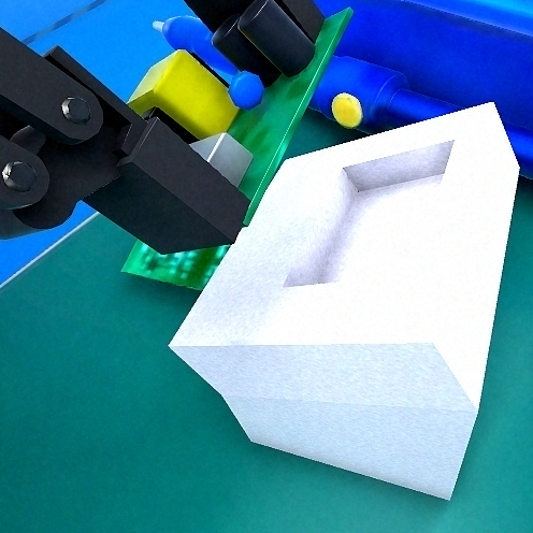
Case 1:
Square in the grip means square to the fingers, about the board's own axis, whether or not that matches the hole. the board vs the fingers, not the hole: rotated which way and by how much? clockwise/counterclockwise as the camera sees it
clockwise, 9°
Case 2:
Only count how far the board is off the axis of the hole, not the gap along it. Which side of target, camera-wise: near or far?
Near.
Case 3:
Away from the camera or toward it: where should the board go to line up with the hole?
Away from it
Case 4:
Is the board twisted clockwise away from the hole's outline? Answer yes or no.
Yes
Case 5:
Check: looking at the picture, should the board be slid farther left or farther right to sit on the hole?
Farther right
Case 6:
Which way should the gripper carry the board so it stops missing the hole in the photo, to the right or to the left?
It should carry it to the right.
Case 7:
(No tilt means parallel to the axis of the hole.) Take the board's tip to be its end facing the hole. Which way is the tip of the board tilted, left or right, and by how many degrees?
Right, 13 degrees
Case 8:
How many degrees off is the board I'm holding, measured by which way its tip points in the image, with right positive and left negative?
13°
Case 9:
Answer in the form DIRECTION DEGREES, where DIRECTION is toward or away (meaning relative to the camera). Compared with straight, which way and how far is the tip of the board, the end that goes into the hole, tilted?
away 4
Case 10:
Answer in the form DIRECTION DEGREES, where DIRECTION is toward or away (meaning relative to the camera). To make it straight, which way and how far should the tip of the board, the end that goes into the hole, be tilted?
toward 4
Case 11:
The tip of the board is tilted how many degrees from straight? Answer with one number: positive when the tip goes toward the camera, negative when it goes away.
-4°
